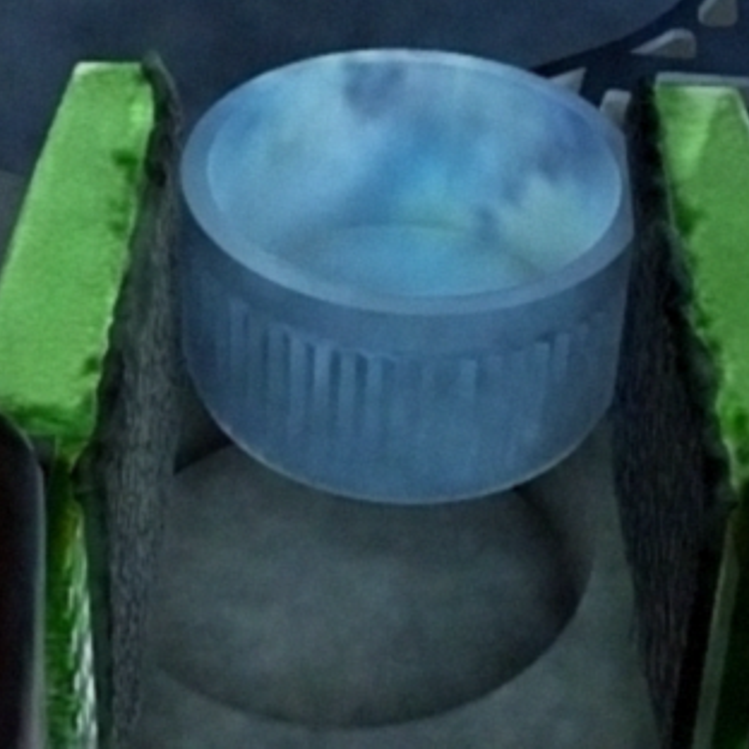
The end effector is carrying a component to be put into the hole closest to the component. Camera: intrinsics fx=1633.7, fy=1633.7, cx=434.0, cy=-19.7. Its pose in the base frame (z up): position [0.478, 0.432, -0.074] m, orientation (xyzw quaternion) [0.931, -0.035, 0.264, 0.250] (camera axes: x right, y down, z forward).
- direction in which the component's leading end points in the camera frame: [-0.06, 0.88, 0.47]
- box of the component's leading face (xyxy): [189, 231, 610, 518]
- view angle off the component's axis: 49.2 deg
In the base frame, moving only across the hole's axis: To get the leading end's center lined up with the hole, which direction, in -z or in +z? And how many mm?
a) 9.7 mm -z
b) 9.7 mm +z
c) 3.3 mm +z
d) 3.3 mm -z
c
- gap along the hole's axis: 8.2 mm
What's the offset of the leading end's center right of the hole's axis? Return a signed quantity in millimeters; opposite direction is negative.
3.4
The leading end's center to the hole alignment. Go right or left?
left
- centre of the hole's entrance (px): (343, 504)
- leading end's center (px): (402, 358)
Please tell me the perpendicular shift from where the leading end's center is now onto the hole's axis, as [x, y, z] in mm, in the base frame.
[-6.0, 0.0, 3.3]
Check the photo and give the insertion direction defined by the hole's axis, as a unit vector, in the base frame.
[0.00, -1.00, 0.00]
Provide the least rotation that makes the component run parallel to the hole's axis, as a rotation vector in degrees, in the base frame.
[1, 0, 0]
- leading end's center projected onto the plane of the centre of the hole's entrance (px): (395, 444)
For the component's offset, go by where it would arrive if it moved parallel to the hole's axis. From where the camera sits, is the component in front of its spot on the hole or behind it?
behind
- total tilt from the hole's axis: 1.2 deg
